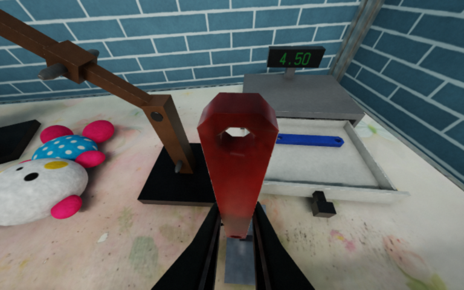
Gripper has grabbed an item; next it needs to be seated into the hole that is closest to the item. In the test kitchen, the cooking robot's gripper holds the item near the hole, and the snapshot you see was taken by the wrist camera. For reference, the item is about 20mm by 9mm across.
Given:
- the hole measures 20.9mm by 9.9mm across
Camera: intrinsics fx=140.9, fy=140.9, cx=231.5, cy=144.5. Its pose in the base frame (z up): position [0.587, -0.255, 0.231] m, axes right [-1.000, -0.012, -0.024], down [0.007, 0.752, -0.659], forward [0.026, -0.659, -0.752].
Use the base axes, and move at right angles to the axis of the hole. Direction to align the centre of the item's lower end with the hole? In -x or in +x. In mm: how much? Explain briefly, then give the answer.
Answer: Move right ≈ 14.1 mm, along [-1.00, -0.01, 0.00]
Move down in the image ≈ 1.0 mm, along [-0.01, 1.00, 0.00]
x: 14.1 × -1.0 + 1.0 × -0.01 = -14.1 mm
Final answer: -x, 14.1 mm

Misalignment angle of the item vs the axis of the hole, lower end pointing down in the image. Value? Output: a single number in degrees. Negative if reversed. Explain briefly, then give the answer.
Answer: Lower end at [236, 233]
50 mm back along its center line: [236, 221]
If it were straight, that would be at [235, 221]
The difference has a component of 0.6 px up in the image
At about 1.38 px/mm, that's 0.6 / 1.38 = 0.4 mm
Its rear end leans asin(0.4 / 50) = 0° that way
Final answer: 0

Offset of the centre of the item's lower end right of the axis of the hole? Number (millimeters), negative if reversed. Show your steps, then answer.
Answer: Lower end at [236, 233], hole at [248, 236]
Gap along the axis ≈ 9.0 mm
Pushed straight in, it lands at [236, 235]
Its miss has a component of 12.7 px left
Scale that way ≈ 0.9 px/mm
Offset = 12.7 / 0.9 = 14.1 mm
Final answer: -14.1

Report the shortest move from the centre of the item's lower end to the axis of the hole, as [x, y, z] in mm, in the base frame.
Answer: [-14.1, 0.8, 0.0]

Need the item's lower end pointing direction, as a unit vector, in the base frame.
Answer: [0.01, 0.01, -1.00]

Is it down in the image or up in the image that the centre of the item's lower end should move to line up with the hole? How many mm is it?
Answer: Down, 1.0 mm

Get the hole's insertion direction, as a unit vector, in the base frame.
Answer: [0.00, 0.00, -1.00]
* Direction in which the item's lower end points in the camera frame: [0.02, 0.67, 0.75]
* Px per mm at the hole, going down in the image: 1.1
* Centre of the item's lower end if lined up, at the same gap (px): [249, 234]
